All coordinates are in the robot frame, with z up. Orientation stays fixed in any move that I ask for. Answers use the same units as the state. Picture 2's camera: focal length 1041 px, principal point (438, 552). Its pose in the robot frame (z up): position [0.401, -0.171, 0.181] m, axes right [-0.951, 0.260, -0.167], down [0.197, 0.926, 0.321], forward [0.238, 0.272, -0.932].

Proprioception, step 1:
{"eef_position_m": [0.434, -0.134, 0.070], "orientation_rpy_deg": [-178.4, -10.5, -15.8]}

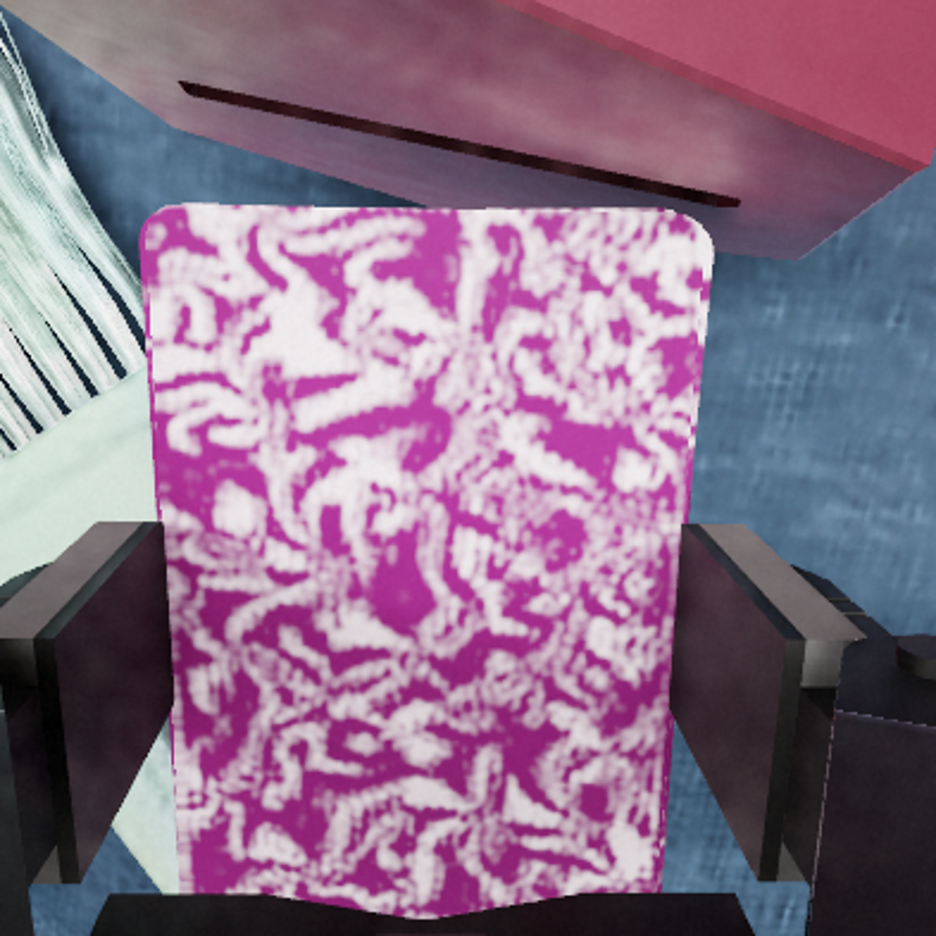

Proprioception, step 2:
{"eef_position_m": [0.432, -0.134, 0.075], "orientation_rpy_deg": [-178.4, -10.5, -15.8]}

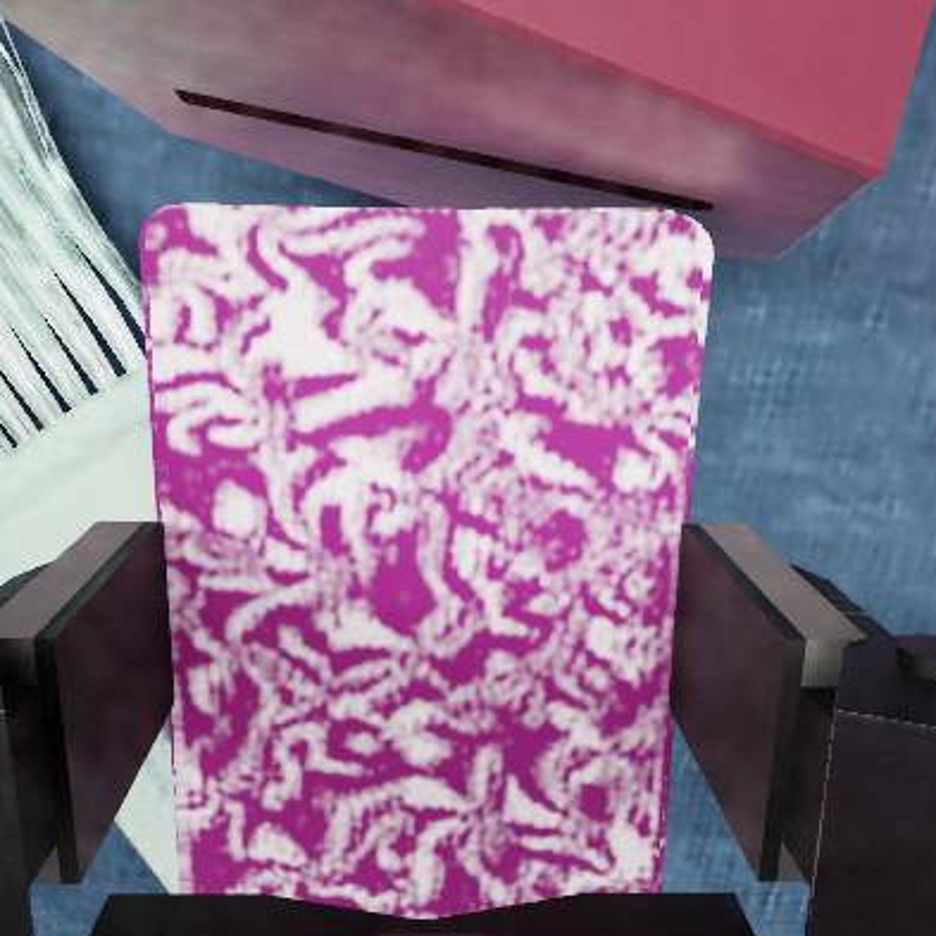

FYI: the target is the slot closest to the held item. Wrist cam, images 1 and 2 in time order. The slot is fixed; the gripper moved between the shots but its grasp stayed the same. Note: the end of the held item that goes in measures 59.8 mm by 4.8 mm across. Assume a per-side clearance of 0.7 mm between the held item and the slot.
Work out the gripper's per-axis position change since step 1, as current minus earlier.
[-0.002, 0.000, 0.005]
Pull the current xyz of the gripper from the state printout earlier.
[0.432, -0.134, 0.075]
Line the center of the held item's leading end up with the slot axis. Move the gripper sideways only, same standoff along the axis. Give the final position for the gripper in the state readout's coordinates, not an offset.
[0.434, -0.133, 0.067]
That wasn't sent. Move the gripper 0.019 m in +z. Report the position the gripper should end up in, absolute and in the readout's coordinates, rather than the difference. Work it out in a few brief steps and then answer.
Now at [0.432, -0.134, 0.075]
Move by [0.000, 0.000, 0.019]
x: 0.432 + 0.000 = 0.432
y: -0.134 + 0.000 = -0.134
z: 0.075 + 0.019 = 0.094
So: [0.432, -0.134, 0.094]
